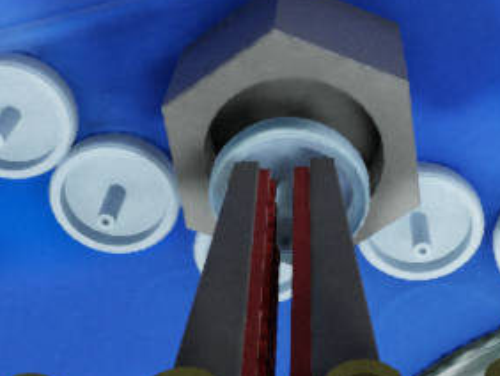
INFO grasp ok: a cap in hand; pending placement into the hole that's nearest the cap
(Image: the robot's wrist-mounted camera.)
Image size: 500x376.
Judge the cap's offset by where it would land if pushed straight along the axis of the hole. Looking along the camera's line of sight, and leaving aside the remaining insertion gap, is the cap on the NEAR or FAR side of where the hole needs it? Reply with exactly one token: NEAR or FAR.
FAR
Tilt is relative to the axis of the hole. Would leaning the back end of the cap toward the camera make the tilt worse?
No
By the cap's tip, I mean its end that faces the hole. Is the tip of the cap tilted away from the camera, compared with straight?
No
